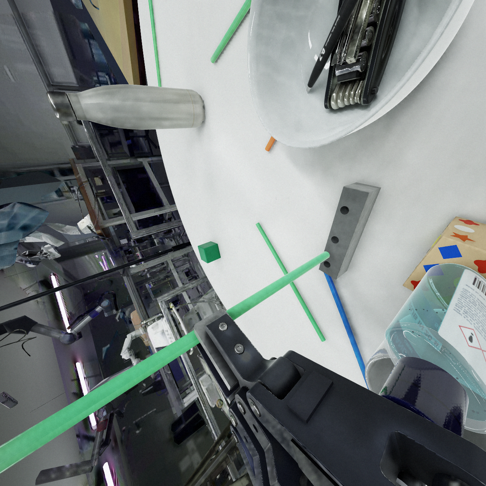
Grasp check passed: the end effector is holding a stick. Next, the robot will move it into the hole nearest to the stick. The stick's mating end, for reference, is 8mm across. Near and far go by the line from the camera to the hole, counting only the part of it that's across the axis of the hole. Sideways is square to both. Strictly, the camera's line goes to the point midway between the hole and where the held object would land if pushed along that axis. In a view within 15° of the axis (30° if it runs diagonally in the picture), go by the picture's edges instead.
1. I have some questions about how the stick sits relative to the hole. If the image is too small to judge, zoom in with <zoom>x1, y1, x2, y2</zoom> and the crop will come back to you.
<zoom>280, 190, 380, 290</zoom>
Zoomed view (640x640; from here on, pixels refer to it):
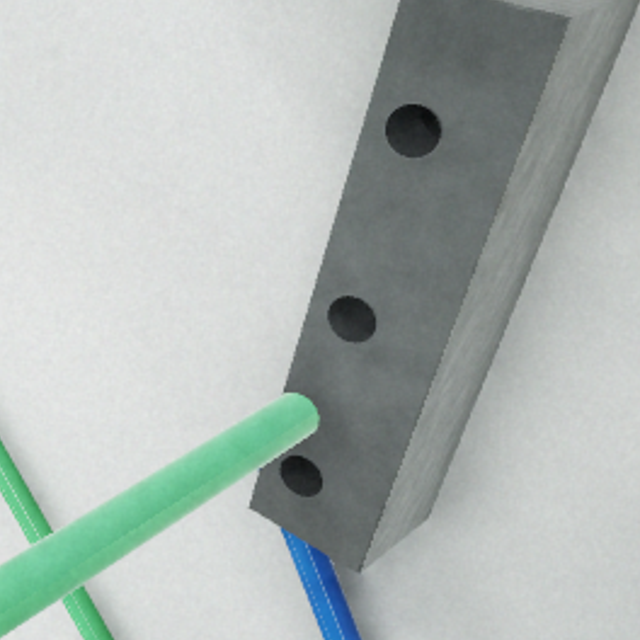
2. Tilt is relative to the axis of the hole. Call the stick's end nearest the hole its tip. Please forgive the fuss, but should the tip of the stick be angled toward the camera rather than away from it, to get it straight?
Yes
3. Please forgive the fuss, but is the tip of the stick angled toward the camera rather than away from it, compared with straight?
No
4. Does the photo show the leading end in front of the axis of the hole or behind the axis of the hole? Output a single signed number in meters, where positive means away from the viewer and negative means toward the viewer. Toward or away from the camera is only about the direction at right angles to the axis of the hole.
-0.0039
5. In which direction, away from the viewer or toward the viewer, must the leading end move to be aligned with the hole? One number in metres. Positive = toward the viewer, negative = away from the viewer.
-0.0039
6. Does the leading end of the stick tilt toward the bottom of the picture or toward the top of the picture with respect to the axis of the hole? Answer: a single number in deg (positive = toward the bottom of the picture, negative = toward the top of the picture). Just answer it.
0
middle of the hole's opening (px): [351, 319]
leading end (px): [295, 415]
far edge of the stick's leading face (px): [277, 425]
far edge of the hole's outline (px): [333, 331]
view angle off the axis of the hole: 35°
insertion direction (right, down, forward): [0.79, -0.33, 0.51]
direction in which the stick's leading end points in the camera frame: [0.76, -0.28, 0.58]
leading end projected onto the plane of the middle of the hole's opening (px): [398, 349]
